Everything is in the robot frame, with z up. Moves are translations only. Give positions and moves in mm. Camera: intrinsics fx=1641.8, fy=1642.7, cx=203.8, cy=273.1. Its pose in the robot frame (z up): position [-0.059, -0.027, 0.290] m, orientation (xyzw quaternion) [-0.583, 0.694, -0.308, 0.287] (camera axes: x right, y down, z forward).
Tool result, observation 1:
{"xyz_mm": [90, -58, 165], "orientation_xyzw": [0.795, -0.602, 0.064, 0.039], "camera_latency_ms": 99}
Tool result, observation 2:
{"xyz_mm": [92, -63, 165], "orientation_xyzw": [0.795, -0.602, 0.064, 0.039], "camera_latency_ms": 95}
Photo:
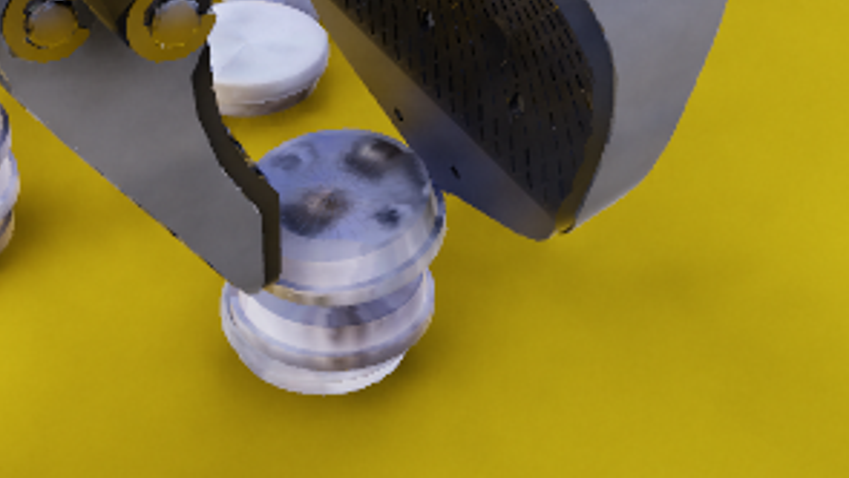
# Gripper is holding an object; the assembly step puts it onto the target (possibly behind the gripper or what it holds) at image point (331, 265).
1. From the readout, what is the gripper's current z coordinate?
165
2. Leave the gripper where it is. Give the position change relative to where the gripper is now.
[0, 0, 0]
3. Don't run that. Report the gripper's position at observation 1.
[90, -58, 165]
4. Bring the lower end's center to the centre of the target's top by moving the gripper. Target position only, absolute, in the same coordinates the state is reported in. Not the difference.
[95, -63, 157]
